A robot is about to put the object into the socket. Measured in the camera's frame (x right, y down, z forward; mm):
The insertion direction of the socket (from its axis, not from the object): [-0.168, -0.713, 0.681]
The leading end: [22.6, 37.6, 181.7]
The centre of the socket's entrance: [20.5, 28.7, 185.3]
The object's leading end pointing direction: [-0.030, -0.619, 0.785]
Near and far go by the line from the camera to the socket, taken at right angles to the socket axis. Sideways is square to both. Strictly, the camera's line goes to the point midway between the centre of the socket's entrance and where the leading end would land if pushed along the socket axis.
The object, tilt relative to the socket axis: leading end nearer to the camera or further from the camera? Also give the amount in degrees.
10° further
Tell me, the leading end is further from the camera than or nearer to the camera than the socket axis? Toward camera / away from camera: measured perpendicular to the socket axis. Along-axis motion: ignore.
further
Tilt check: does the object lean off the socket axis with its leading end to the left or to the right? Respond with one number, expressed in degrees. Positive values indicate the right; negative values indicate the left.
6
